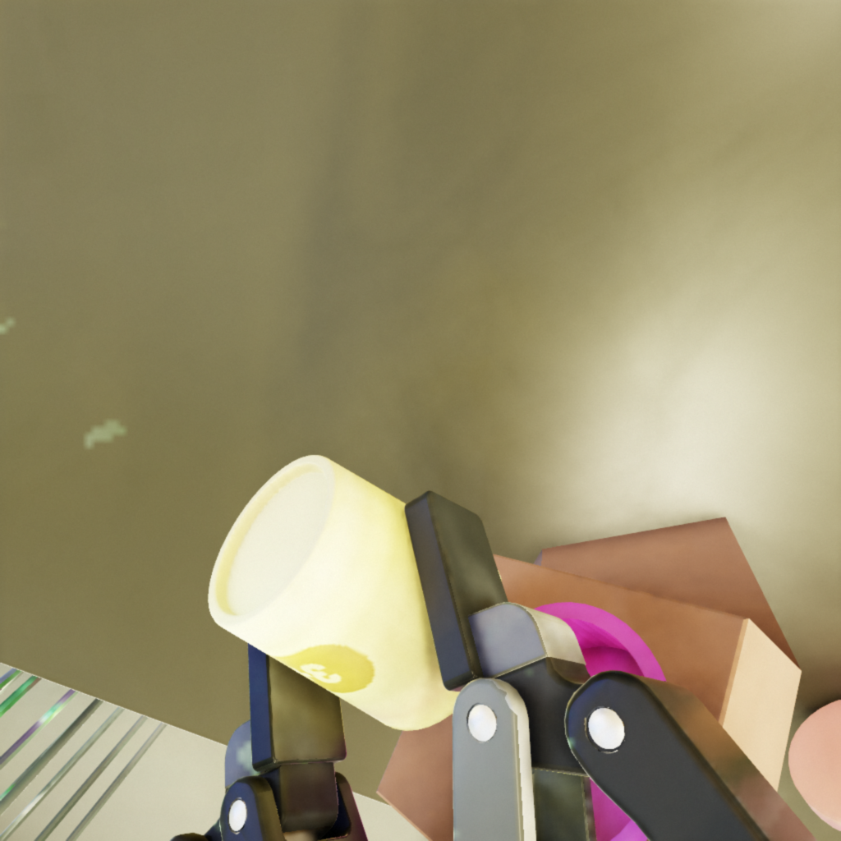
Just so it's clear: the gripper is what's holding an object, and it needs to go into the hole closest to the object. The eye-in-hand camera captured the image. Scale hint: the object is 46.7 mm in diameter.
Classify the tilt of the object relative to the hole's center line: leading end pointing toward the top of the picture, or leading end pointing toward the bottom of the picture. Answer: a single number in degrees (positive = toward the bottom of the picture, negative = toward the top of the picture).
1
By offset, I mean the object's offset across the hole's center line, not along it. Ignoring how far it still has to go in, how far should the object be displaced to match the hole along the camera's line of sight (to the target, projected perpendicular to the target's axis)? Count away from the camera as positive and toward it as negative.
-23 mm
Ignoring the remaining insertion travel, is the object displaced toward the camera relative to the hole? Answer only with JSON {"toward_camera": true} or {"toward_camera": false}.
{"toward_camera": false}
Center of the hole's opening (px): [551, 724]
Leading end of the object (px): [425, 625]
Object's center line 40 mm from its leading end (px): [302, 553]
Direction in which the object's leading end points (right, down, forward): [0.65, 0.56, 0.51]
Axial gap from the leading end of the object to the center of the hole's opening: 28 mm
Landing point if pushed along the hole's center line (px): [493, 662]
